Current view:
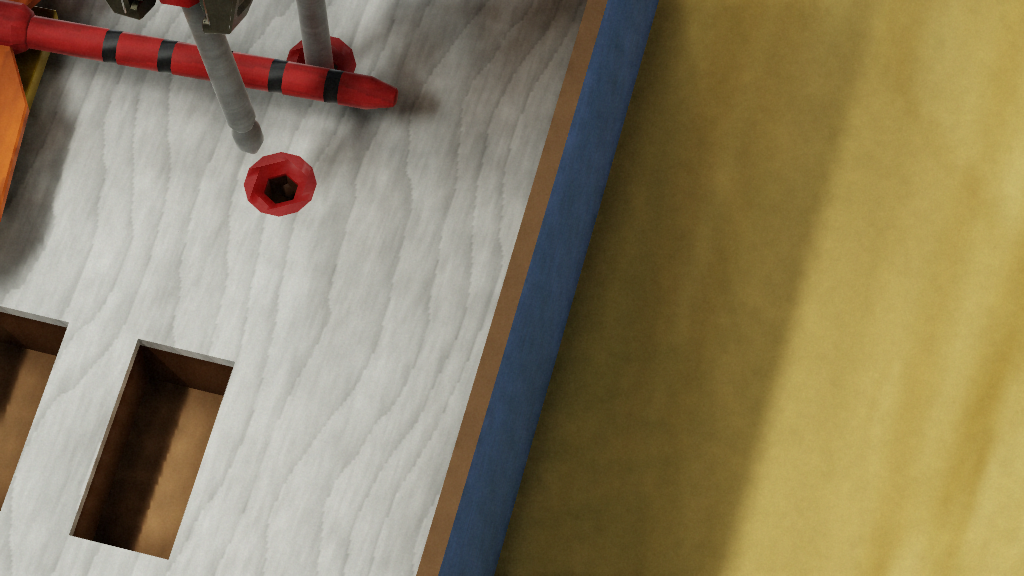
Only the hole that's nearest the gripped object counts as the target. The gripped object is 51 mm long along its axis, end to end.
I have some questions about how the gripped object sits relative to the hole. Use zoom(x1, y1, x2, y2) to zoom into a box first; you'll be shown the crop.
zoom(160, 30, 440, 310)
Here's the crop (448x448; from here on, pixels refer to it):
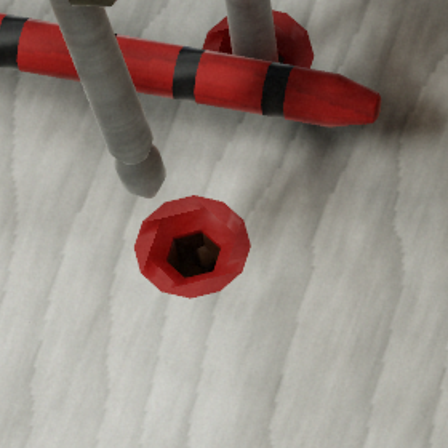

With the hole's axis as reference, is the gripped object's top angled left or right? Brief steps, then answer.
Bottom at (149, 191)
20 mm back along its center line: (99, 61)
If it were straight, that would be at (127, 74)
The difference has a component of 26.0 px left
At about 12.17 px/mm, that's 26.0 / 12.17 = 2.1 mm
Its top leans asin(2.1 / 20) = 6° that way, so its bottom points right
=> left

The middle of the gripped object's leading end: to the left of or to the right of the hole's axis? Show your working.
Bottom at (149, 191), hole at (192, 246)
Gap along the axis ≈ 11.9 mm
Pushed straight in, it lands at (161, 256)
Its miss has a component of 31.8 px left
Scale that way ≈ 11.39 px/mm
Offset = 31.8 / 11.39 = 2.8 mm
=> left

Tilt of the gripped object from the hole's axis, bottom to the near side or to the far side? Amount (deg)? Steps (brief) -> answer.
If it were straight, the gripped object would be seen about 29° from end-on
It's seen about 35° from end-on
Its top leans 35 - 29 = 6° to the far side, so its bottom points to the near side
=> near side, 6°

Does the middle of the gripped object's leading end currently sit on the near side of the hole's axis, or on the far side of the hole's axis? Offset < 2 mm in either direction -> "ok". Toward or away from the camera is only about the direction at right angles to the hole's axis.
ok

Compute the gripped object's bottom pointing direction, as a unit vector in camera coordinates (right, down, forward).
[0.14, 0.50, 0.85]

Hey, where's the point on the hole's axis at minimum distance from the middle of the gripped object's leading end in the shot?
(180, 181)
